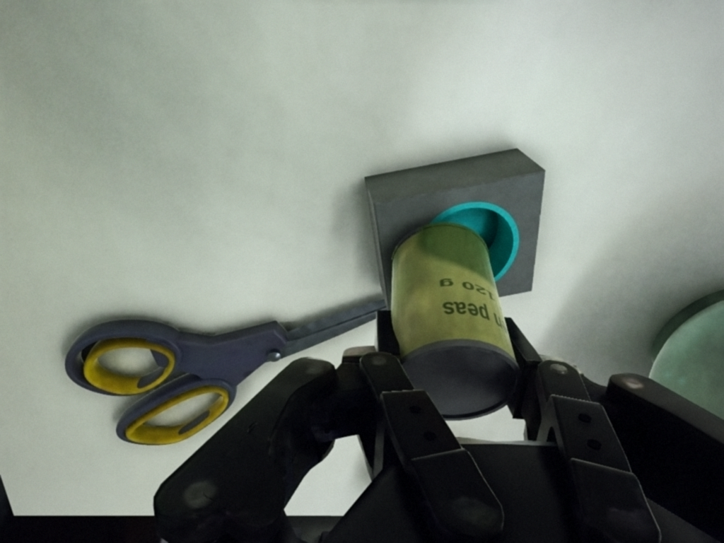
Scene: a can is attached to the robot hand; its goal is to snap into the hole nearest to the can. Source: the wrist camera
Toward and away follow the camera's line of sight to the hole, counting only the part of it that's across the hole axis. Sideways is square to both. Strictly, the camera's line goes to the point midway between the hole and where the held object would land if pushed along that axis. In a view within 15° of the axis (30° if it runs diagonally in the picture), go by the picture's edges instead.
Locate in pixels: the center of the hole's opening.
[466, 252]
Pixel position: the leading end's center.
[439, 263]
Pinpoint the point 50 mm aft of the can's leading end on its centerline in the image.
[452, 356]
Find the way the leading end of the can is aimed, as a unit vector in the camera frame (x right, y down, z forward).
[0.04, -0.67, 0.74]
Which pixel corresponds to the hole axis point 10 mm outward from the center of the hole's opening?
[474, 264]
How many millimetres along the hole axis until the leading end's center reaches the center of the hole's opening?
5.4 mm
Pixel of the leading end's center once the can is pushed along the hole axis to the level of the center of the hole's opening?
[436, 256]
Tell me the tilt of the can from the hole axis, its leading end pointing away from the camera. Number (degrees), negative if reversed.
-1
